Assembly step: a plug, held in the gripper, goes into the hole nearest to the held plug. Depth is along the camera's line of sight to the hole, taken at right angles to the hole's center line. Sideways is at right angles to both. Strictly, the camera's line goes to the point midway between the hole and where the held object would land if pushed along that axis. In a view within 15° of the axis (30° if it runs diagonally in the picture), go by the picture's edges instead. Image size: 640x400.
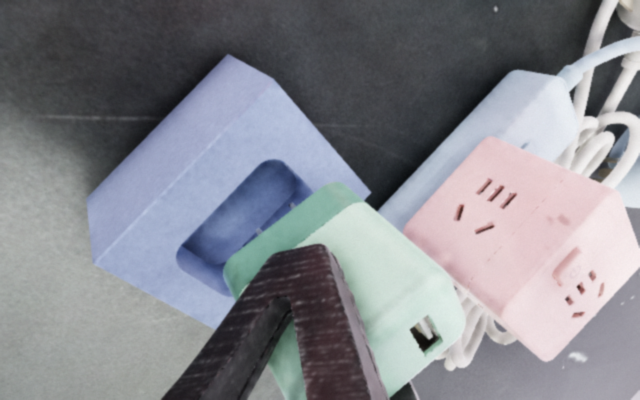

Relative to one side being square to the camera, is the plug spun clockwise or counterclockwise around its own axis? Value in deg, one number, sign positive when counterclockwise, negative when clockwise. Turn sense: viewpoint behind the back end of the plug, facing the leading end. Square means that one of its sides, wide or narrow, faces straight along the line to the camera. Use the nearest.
-1
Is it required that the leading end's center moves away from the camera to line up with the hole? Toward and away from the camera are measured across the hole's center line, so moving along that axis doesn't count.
yes
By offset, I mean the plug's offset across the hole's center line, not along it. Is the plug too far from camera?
No
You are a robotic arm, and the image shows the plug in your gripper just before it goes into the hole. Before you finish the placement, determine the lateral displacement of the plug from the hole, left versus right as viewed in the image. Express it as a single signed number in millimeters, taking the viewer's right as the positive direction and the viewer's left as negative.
+8 mm
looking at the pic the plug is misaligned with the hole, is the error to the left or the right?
to the right
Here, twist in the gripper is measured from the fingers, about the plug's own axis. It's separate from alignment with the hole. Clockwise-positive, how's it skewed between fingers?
+2°
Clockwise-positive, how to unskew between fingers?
-2°
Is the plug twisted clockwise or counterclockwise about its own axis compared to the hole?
clockwise
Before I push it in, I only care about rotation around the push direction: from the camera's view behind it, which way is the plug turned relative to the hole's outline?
Clockwise
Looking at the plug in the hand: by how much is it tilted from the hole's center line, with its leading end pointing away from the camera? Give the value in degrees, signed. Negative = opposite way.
-4
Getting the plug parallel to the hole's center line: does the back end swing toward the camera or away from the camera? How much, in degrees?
toward, 4 deg
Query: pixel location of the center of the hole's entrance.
(253, 231)
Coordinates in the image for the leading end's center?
(276, 219)
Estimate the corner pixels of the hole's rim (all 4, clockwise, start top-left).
(272, 150), (328, 206), (235, 303), (166, 260)
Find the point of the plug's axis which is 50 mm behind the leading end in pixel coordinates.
(363, 329)
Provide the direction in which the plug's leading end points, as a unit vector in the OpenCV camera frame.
[-0.47, -0.47, 0.75]
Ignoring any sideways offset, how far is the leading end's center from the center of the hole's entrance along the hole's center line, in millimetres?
6 mm
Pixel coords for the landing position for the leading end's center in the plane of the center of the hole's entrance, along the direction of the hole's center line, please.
(269, 211)
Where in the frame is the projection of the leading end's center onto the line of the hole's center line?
(259, 240)
